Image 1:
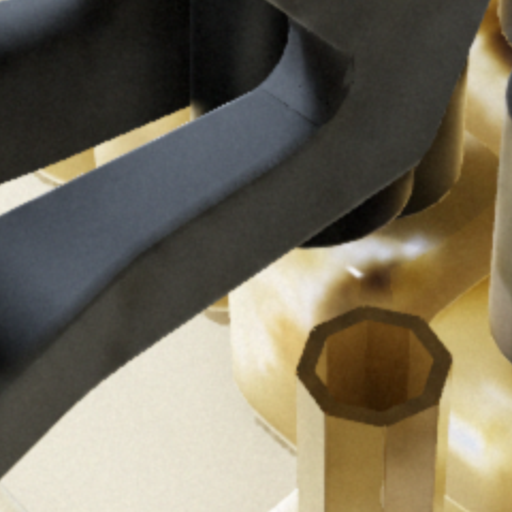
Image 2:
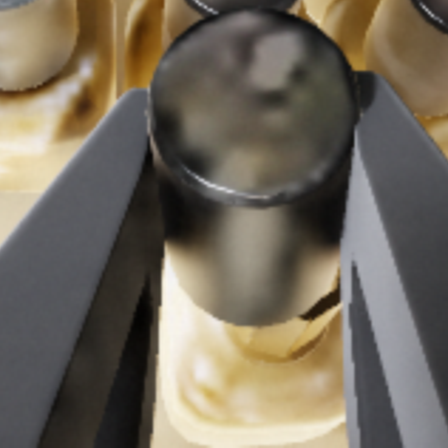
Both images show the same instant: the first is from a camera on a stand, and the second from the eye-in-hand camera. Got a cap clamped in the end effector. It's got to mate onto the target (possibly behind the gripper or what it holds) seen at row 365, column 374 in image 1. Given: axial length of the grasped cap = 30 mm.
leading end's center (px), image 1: [301, 185]
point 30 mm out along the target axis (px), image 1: [380, 78]
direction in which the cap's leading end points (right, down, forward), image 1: [0.00, 0.72, 0.70]
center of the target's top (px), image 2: [300, 259]
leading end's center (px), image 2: [254, 240]
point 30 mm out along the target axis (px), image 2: [342, 185]
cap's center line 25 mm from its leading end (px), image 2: [254, 123]
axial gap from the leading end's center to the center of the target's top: 16.3 mm
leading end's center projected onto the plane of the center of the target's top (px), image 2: [240, 274]
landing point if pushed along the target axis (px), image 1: [303, 331]
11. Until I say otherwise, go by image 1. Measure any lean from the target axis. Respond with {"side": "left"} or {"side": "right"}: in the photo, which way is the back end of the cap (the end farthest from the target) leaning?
{"side": "right"}
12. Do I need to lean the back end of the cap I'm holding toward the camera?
Yes.
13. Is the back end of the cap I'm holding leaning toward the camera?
No.
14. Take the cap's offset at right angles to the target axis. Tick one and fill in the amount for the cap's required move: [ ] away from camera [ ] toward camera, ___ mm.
Toward camera, 3.3 mm
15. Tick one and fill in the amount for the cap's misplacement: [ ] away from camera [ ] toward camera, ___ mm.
Away from camera, 3.3 mm
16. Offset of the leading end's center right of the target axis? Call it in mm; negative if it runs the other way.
-5.3
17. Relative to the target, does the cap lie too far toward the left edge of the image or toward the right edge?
It lies too far toward the left edge.
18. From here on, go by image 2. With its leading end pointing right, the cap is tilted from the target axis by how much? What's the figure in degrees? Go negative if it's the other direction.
5
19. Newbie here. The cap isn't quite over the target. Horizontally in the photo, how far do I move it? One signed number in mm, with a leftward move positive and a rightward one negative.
-6.1 mm
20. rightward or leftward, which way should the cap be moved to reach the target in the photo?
rightward
